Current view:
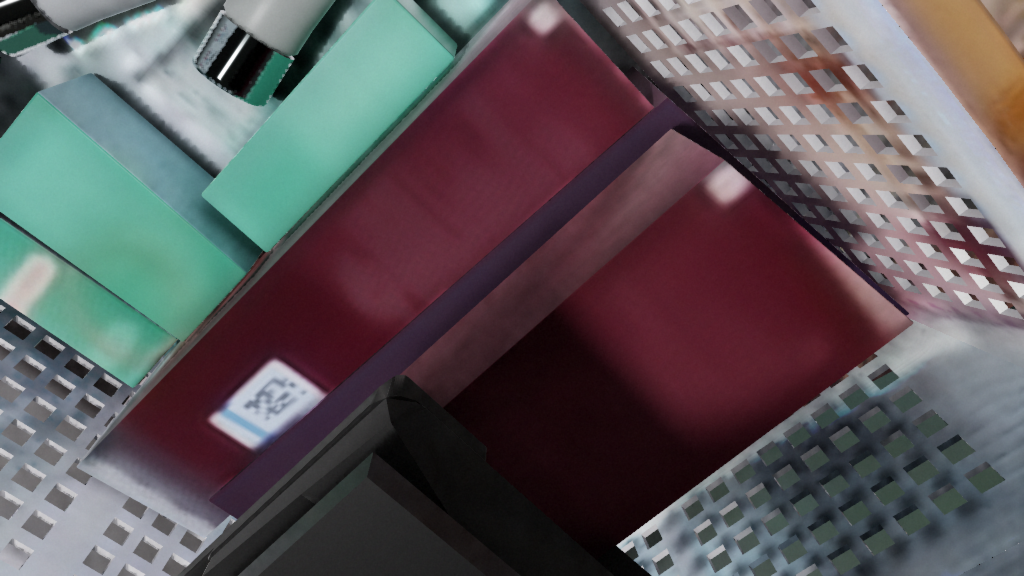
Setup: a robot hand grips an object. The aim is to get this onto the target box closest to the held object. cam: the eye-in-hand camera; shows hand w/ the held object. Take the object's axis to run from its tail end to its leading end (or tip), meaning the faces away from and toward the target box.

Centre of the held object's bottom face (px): (475, 424)
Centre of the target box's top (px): (478, 369)
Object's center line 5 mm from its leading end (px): (475, 432)
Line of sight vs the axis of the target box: 32 deg
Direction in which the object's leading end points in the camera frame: [0.00, -0.32, 0.95]
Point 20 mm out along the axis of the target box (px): (478, 403)
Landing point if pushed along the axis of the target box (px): (476, 382)

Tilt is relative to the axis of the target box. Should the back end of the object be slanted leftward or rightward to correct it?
It should be slanted rightward.

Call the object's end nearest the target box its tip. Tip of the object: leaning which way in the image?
Right

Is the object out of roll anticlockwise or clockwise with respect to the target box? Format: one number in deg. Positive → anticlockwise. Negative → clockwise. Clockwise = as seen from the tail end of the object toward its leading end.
1

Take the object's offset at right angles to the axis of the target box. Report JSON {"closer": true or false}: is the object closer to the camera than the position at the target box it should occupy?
{"closer": false}

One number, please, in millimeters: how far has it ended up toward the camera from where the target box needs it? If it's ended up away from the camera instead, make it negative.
-5.4 mm

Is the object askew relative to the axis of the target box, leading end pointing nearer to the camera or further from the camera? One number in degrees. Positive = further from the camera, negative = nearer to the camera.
7

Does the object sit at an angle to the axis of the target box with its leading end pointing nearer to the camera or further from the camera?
Further
